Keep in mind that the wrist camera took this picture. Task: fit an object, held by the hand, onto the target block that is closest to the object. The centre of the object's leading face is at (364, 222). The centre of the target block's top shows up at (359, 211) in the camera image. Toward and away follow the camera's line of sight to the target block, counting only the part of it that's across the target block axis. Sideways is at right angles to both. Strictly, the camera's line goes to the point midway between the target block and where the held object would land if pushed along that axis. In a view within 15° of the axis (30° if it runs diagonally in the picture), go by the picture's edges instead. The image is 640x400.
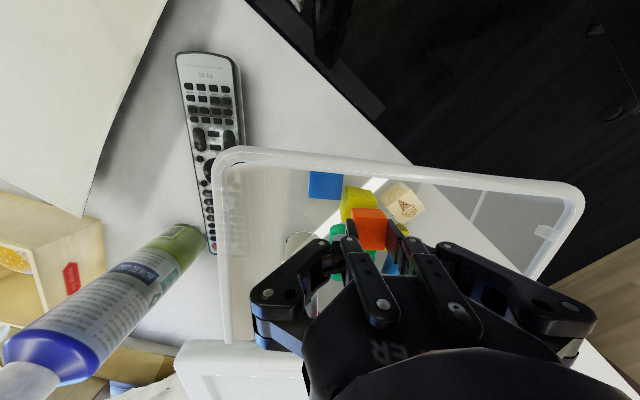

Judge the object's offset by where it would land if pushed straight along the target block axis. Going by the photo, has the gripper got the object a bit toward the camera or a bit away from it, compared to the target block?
A bit away from the camera, 8.7 mm.
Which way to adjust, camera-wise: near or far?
Near.
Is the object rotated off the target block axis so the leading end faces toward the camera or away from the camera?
Away
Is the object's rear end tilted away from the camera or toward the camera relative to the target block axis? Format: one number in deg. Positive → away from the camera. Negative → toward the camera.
-7
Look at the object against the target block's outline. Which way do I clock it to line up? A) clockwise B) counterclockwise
A
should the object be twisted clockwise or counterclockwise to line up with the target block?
clockwise
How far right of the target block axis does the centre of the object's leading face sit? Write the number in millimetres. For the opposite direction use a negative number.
+0.4
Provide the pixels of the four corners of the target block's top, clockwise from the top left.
(349, 195), (378, 201), (369, 227), (341, 221)
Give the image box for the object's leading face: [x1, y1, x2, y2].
[349, 207, 380, 236]
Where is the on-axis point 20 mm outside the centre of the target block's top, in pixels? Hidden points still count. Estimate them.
(363, 221)
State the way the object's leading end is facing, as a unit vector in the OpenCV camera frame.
[0.05, -0.27, 0.96]
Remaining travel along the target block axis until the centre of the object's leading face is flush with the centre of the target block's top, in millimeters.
7.5 mm
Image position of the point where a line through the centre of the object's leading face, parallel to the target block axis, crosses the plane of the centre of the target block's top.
(363, 218)
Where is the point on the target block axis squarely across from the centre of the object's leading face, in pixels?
(361, 215)
